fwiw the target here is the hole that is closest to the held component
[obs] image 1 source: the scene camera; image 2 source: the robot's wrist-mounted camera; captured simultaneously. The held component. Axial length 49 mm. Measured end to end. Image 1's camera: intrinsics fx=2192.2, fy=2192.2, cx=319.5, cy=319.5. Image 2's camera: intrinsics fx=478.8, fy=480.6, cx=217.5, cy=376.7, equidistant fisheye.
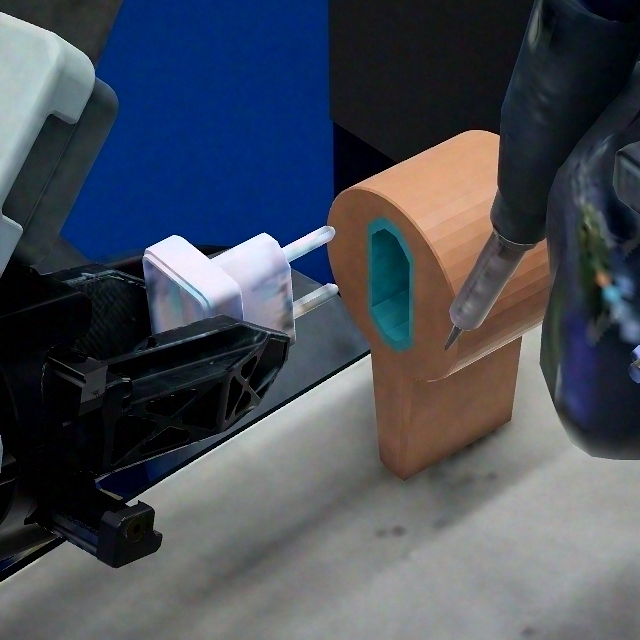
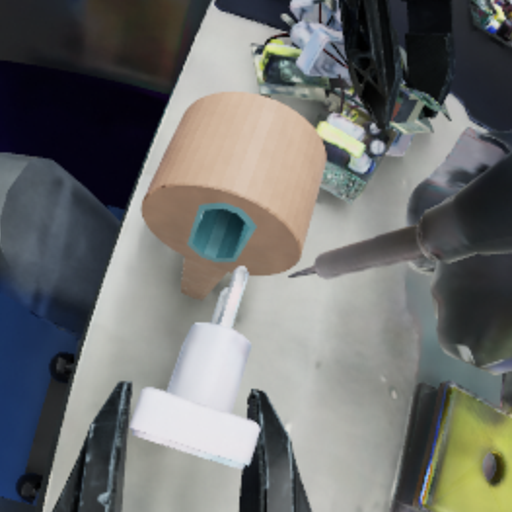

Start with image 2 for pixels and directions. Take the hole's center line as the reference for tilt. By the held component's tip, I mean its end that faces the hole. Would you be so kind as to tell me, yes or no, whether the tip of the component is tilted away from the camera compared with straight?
No
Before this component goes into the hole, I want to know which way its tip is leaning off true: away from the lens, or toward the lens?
Toward the lens
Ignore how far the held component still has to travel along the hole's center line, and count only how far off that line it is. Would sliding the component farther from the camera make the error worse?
No
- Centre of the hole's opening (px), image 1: (390, 285)
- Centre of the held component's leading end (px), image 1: (334, 259)
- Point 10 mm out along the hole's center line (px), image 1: (361, 300)
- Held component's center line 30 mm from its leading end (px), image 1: (240, 309)
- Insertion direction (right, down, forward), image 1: [0.79, -0.41, 0.46]
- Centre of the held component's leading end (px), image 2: (235, 279)
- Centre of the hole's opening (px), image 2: (219, 235)
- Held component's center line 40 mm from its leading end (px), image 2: (190, 418)
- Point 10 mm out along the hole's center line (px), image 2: (210, 260)
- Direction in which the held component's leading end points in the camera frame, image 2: [0.30, -0.94, 0.17]
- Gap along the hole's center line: 24 mm
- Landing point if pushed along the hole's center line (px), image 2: (258, 208)
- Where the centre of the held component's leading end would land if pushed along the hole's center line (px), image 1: (407, 222)
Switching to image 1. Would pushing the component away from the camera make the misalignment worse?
No
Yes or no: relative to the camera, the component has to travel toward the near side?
No
